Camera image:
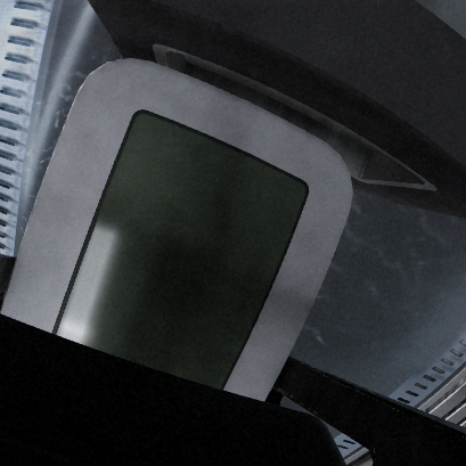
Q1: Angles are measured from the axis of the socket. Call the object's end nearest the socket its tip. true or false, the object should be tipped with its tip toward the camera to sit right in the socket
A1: true
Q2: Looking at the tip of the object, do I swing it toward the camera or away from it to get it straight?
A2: Toward
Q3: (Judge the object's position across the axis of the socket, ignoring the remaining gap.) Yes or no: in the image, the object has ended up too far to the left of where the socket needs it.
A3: Yes
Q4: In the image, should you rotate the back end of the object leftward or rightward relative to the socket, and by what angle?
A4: Leftward, 2°
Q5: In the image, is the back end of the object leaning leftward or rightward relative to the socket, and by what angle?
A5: Rightward, 2°
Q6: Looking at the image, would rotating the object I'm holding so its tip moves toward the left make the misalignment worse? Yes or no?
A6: Yes
